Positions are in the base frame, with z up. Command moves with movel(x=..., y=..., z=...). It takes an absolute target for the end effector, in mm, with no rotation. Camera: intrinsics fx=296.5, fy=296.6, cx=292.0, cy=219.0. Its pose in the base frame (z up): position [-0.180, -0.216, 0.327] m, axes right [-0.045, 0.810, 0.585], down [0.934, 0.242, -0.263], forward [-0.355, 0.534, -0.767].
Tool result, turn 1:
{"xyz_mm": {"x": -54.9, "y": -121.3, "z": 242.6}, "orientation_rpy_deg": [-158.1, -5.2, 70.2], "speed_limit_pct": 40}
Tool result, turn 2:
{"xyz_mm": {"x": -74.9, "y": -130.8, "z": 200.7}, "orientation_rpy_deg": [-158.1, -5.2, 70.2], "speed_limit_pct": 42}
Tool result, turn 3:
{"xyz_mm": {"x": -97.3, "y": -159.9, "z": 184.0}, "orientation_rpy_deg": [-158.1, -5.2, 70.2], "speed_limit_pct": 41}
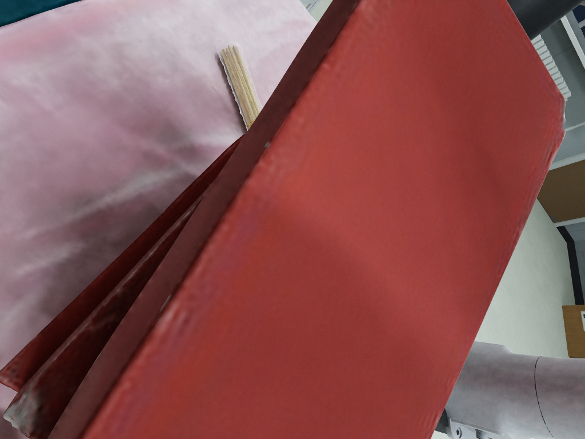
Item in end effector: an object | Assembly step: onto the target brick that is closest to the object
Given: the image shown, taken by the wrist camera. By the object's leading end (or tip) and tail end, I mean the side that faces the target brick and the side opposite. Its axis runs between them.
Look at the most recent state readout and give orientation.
[-158.1, -5.2, 70.2]
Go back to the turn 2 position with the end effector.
movel(x=-74.9, y=-130.8, z=200.7)
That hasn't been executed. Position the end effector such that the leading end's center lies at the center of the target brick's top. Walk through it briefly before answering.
Now at {"x": -97.3, "y": -159.9, "z": 184.0}
Move by {"x": -0.4, "y": 1.1, "z": -50.2}
x: -97.3 - 0.4 = -97.7
y: -159.9 + 1.1 = -158.8
z: 184.0 - 50.2 = 133.8
=> movel(x=-97.7, y=-158.8, z=133.8)
